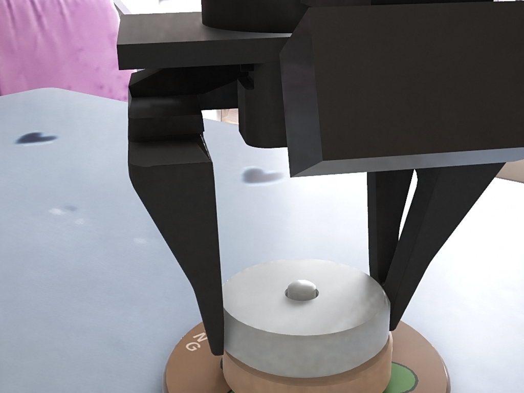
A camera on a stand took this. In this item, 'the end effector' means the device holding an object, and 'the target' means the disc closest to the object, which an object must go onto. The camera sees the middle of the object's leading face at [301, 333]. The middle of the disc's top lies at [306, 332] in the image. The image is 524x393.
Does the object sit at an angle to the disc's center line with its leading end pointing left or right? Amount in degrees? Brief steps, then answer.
Leading end at [301, 333]
10 mm back along its center line: [301, 306]
If it were straight, that would be at [301, 306]
The difference has a component of 0.2 px left
At about 3.06 px/mm, that's 0.2 / 3.06 = 0.1 mm
Its upper end leans asin(0.1 / 10) = 1° that way, so its leading end points right
So: 1° right
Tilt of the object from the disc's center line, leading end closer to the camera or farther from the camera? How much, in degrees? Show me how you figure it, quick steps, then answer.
If it were straight, the object would be seen about 58° from end-on
It's seen about 59° from end-on
Its upper end leans 59 - 58 = 1° farther from the camera, so its leading end points closer to the camera
So: 1° closer
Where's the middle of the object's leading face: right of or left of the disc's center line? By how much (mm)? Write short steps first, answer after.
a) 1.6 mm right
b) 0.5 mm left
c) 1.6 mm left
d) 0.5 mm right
Leading end at [301, 333], disc at [306, 332]
Gap along the axis ≈ 0.7 mm
Pushed straight on, it lands at [301, 334]
Its miss has a component of 4.8 px left
Scale that way ≈ 3.0 px/mm
Offset = 4.8 / 3.0 = 1.6 mm
So: c
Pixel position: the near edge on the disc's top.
[306, 384]
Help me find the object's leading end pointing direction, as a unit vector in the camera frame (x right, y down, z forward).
[0.02, 0.94, 0.34]
